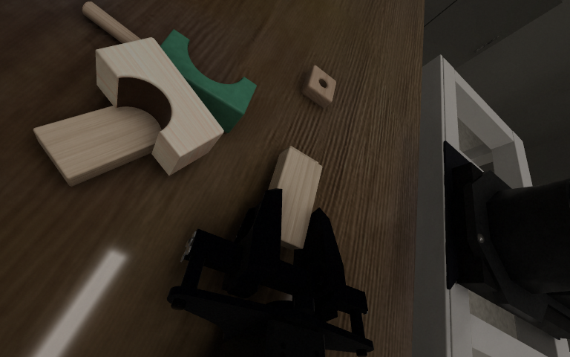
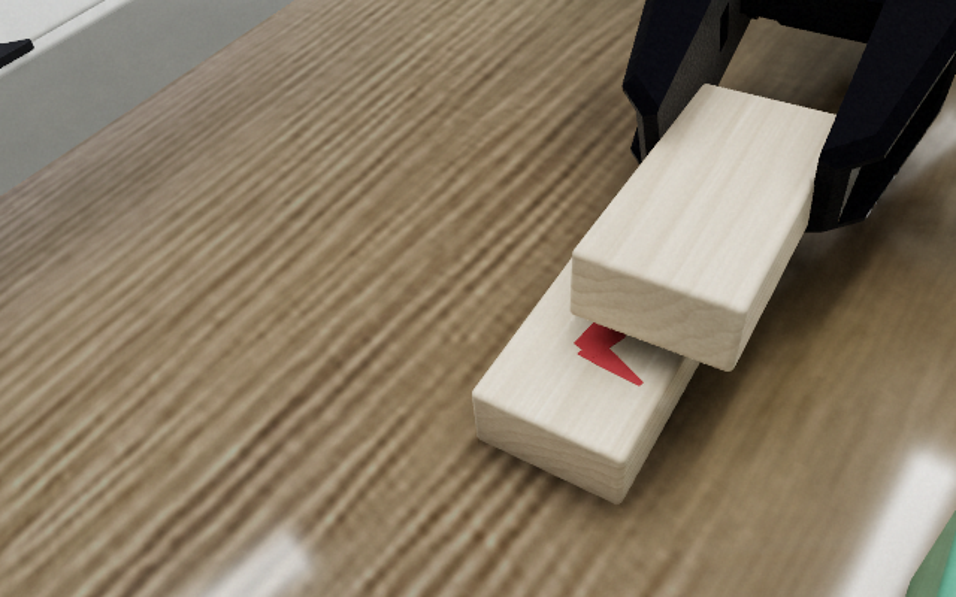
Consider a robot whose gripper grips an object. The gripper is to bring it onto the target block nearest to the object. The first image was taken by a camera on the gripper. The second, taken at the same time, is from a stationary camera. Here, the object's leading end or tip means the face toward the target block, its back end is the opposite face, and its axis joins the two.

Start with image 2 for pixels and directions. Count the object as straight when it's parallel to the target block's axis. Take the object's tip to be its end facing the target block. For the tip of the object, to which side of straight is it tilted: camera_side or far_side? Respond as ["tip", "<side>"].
["tip", "camera_side"]
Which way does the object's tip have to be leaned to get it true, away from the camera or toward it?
Away
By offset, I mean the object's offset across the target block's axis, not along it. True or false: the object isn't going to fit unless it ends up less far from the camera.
True
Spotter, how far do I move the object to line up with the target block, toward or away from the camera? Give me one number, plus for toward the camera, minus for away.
+13.3 mm
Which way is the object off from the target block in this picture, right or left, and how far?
Right, 13.8 mm
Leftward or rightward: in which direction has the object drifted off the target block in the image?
Rightward
